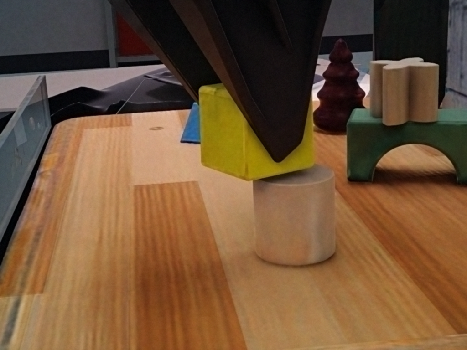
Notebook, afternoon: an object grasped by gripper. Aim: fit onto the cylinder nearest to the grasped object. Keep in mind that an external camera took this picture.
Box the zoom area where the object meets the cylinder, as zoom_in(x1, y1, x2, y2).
zoom_in(150, 20, 400, 270)
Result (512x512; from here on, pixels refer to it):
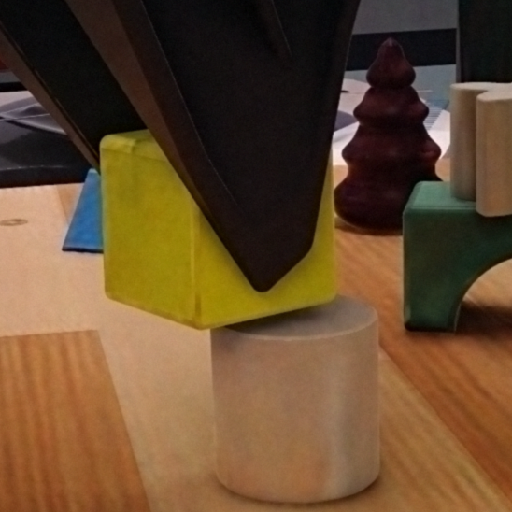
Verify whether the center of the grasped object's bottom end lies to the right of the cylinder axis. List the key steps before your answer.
Bottom at [219, 301], cylinder at [293, 312]
Gap along the axis ≈ 2.2 mm
Pushed straight on, it lands at [219, 313]
Its miss has a component of 73.7 px to the left
Scale that way ≈ 5.8 px/mm
Offset = 73.7 / 5.8 = 12.7 mm
=> No
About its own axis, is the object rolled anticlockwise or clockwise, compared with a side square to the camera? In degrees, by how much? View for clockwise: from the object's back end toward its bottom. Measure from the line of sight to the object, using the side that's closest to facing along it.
34° anticlockwise
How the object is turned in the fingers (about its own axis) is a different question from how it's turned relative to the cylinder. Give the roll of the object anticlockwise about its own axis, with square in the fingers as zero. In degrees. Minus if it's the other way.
+5
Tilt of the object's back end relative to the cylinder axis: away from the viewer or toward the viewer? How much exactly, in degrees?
1° away
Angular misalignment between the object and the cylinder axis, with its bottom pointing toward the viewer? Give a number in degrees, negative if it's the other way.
+1
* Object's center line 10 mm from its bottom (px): [217, 244]
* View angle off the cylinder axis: 74°
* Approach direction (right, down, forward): [0.04, 0.96, 0.28]
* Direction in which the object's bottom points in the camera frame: [0.05, 0.97, 0.26]
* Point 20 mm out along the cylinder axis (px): [290, 198]
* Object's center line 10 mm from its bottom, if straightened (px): [217, 244]
